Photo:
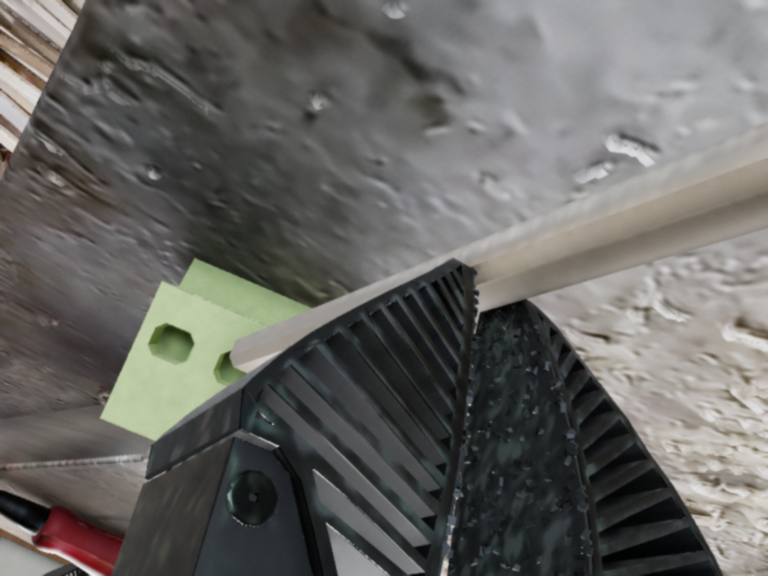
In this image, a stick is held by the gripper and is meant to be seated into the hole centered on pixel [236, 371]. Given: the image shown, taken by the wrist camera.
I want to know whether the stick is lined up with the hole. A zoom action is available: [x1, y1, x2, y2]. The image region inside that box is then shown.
[190, 270, 350, 430]
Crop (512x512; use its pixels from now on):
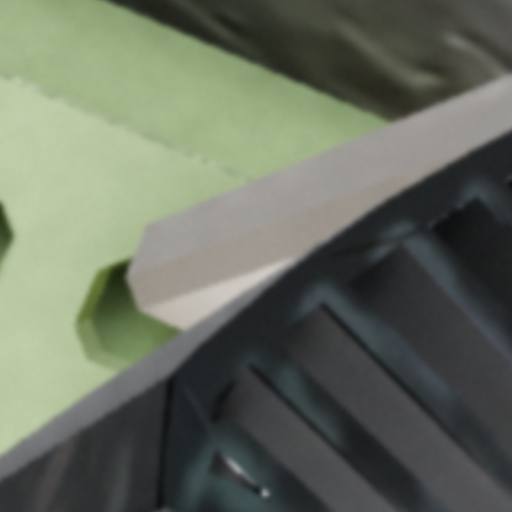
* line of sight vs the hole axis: 5°

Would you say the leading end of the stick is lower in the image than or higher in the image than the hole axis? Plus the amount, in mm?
higher, 4.5 mm

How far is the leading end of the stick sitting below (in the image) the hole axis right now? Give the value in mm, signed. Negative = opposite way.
-4.5
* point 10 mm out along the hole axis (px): (137,329)

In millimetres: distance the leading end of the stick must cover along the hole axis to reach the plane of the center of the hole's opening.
Unclear when looking along the axis: roughly 0 to 24 mm. A look from the side would settle it.
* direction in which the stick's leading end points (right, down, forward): [-0.50, 0.20, 0.85]
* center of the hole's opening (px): (147,323)

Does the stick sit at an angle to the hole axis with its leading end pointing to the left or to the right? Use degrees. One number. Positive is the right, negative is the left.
-24

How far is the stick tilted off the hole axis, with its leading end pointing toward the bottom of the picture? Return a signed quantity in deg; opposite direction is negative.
9

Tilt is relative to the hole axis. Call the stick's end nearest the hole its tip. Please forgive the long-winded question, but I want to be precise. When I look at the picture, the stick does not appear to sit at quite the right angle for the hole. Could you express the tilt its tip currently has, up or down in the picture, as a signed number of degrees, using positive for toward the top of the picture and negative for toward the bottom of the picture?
-9°
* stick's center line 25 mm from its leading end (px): (319,233)
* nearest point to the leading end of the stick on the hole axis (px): (128,334)
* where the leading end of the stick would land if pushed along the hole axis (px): (206,271)
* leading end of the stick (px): (193,277)
